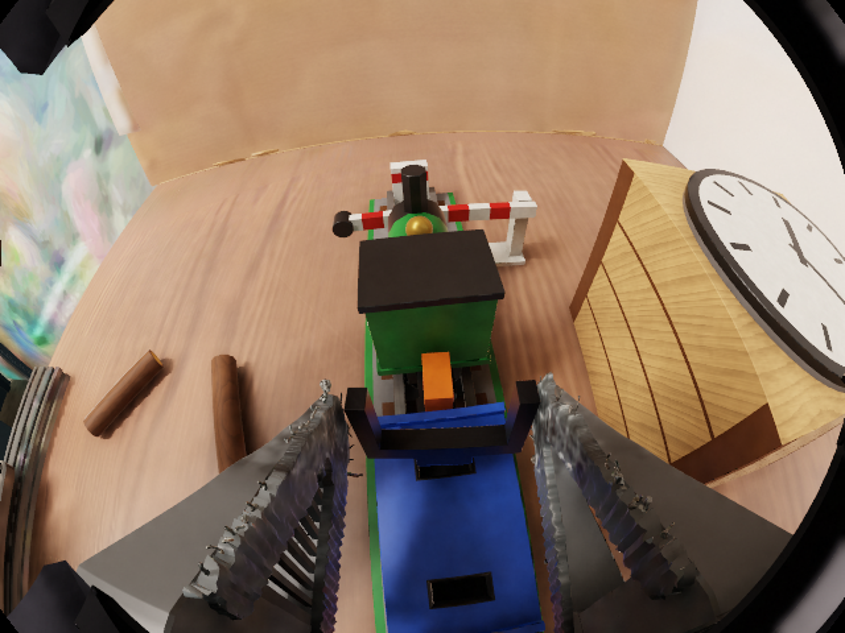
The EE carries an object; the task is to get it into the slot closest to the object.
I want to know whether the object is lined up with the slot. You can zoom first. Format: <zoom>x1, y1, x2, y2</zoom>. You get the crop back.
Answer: <zoom>370, 370, 510, 510</zoom>
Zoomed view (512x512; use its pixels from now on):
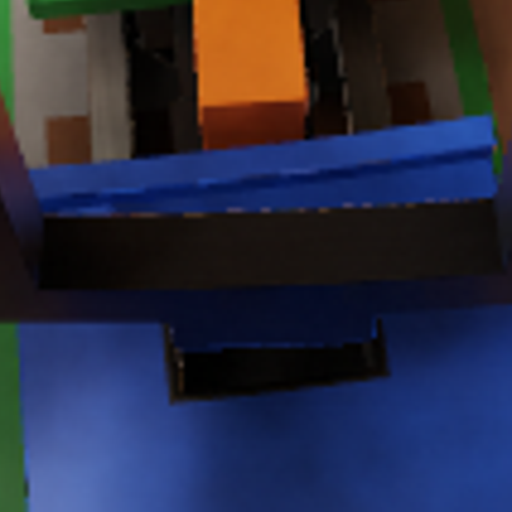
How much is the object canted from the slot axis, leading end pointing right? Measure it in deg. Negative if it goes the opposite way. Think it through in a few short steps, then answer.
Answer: Leading end at [272, 318]
30 mm back along its center line: [267, 178]
If it were straight, that would be at [277, 226]
The difference has a component of 8.2 px left
At about 12.23 px/mm, that's 8.2 / 12.23 = 0.7 mm
Its back end leans asin(0.7 / 30) = 1° that way, so its leading end points right
Final answer: 1
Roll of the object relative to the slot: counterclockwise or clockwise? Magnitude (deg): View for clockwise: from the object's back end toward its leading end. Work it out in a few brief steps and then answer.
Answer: Across its leading end, its midline runs from [178, 321] to [367, 313]
Matched to the slot, that would run from [178, 329] to [366, 306]
So it's rolled about 5° clockwise
Final answer: 5° clockwise
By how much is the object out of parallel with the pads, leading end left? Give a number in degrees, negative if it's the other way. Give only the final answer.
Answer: -1
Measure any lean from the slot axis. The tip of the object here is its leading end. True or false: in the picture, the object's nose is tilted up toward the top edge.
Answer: False
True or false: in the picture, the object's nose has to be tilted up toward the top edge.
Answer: True
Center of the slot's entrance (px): [273, 340]
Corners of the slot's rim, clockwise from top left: [169, 308], [365, 285], [379, 369], [178, 393]
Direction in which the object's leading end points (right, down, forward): [0.07, 0.72, 0.70]
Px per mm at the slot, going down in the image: 8.7
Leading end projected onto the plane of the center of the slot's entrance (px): [271, 340]
